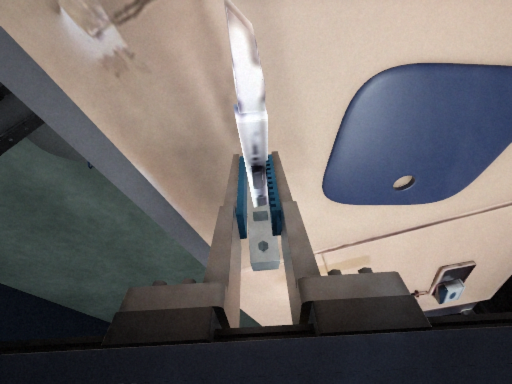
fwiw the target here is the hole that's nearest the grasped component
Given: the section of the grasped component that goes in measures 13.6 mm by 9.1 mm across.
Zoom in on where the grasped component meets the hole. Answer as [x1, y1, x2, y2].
[220, 160, 320, 260]
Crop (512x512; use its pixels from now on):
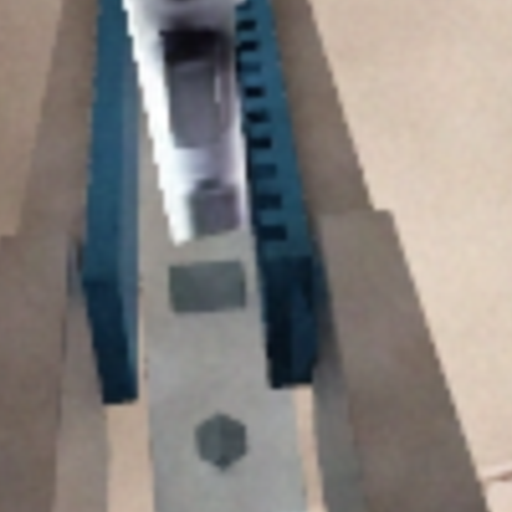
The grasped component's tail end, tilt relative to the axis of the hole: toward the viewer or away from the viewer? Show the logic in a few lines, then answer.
If it were straight, the grasped component would be seen about 27° from end-on
It's seen about 17° from end-on
Its tail end leans 27 - 17 = 10° toward the viewer, so its leading end points away from the viewer
Final answer: Toward
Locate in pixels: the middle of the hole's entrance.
[207, 286]
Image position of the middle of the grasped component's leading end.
[205, 214]
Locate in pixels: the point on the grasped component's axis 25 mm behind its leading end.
[202, 168]
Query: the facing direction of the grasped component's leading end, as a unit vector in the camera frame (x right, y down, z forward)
[0.04, 0.34, 0.94]
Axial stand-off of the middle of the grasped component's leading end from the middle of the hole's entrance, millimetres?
Unclear from this far: about 19 to 43 mm. A closer look would help.
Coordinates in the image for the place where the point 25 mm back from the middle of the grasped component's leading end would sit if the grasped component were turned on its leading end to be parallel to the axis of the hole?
[200, 145]
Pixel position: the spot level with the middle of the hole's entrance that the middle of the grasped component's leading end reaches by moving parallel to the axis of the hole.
[210, 283]
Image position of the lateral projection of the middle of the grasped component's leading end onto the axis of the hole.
[202, 218]
